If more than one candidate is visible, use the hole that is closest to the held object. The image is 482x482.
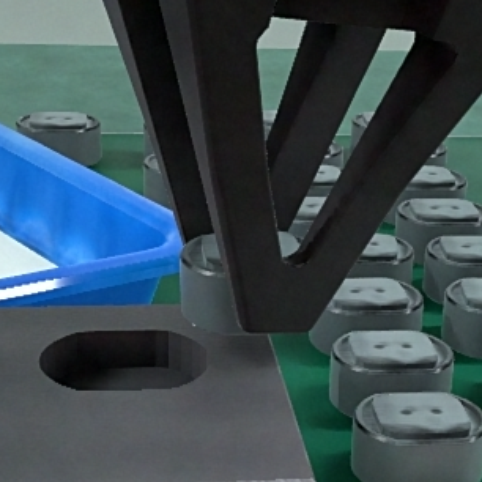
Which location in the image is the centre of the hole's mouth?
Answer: (124,359)
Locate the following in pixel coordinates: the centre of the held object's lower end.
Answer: (251,313)
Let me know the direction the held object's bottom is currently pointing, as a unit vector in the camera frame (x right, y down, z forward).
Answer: [-0.03, 0.86, 0.51]
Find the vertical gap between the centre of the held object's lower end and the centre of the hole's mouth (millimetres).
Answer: 6.0 mm
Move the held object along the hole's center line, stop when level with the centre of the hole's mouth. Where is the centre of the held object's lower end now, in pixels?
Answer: (251,341)
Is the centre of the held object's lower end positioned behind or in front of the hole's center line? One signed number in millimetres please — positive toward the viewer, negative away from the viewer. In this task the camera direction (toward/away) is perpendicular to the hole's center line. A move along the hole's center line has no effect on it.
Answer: -9.1
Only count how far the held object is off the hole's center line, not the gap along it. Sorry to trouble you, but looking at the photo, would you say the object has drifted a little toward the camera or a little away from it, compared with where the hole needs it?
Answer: away
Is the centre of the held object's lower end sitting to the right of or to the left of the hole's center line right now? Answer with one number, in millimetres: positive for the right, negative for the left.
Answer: +24.9
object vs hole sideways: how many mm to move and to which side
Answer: 24.9 mm, left
